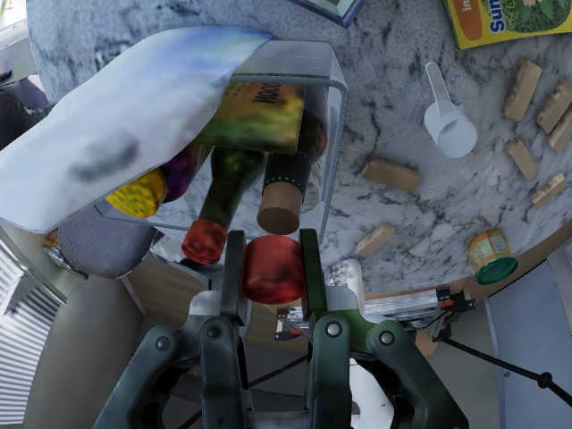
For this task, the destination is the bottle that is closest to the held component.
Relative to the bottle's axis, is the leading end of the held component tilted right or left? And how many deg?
Left, 9.0°
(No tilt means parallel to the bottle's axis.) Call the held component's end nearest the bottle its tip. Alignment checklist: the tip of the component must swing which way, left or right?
right
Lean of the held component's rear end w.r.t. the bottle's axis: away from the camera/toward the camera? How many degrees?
Toward, 2.5°
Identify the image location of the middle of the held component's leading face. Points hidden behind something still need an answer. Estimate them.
(273, 252)
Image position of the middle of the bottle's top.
(277, 222)
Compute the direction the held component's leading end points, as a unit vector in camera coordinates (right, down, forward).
[-0.04, -0.73, 0.69]
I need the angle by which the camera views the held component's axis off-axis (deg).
55.2°
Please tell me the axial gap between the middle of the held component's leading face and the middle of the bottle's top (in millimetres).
18 mm
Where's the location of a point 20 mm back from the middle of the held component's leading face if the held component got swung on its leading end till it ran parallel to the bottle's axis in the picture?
(266, 293)
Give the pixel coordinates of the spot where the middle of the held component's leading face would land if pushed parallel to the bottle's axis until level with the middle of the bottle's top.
(279, 222)
